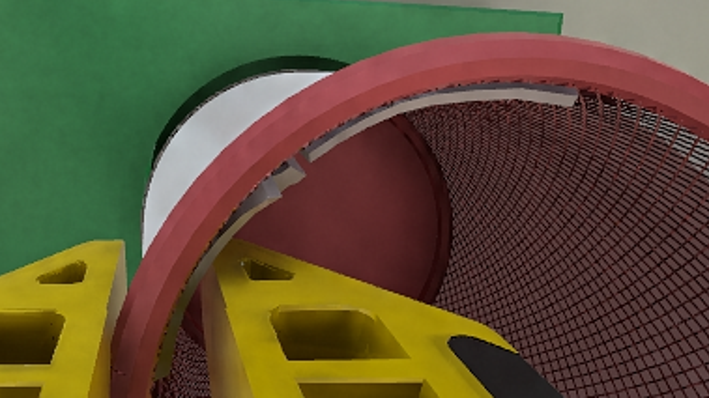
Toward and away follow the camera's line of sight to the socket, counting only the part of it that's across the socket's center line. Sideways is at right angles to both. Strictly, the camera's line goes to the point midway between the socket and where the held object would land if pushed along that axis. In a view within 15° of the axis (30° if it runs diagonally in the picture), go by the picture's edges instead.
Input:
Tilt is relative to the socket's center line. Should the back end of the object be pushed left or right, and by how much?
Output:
Left, 7.8°
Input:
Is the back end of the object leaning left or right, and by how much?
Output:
Right, 7.8°
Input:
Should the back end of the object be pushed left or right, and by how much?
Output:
Left, 7.8°
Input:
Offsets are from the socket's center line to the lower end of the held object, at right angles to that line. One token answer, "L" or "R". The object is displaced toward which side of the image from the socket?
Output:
L
